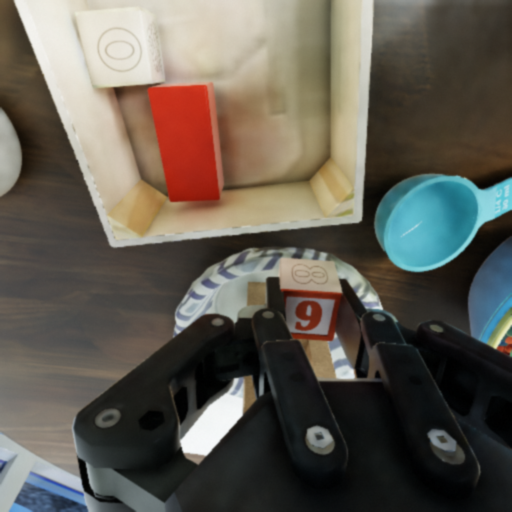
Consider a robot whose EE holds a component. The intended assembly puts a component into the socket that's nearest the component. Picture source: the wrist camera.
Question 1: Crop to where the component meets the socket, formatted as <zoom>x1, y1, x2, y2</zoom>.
<zoom>210, 230, 380, 400</zoom>
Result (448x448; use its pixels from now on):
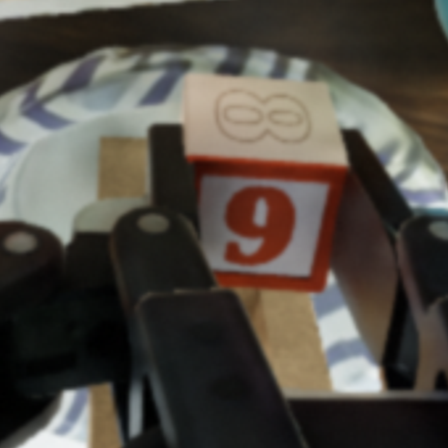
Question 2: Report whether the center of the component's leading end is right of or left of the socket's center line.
Right
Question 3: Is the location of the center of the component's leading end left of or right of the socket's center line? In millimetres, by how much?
Right, 5.1 mm
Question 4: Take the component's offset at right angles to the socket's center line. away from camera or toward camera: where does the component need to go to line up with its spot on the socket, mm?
away from camera, 2.3 mm
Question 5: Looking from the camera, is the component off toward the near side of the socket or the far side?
Near side
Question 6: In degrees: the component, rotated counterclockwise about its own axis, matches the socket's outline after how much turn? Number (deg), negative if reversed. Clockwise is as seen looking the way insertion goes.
3
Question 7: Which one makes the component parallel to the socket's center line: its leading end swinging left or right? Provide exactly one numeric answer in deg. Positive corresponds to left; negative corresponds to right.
1
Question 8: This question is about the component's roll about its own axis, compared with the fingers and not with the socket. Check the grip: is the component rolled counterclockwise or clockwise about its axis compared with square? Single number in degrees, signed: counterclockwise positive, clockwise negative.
-3
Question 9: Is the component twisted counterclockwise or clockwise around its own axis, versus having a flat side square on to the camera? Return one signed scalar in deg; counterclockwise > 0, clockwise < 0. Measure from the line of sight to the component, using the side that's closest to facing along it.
10
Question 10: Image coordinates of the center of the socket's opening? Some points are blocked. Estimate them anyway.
(202, 335)
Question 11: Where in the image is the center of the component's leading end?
(243, 235)
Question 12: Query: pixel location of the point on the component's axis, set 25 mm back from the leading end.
(259, 134)
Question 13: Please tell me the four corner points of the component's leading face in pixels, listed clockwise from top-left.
(172, 185), (305, 194), (325, 294), (172, 283)
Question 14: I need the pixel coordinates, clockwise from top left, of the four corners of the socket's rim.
(135, 283), (259, 288), (279, 395), (137, 390)
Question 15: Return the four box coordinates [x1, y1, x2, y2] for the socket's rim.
[135, 283, 279, 395]
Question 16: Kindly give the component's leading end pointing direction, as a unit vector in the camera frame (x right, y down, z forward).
[-0.04, 0.86, 0.51]
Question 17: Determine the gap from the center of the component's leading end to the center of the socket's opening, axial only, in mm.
32.8 mm
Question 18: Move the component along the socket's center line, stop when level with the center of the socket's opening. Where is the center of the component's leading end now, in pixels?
(224, 348)
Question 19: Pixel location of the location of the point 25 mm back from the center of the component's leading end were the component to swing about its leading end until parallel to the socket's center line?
(261, 134)
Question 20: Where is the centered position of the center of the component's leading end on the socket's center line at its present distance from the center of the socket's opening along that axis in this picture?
(219, 224)
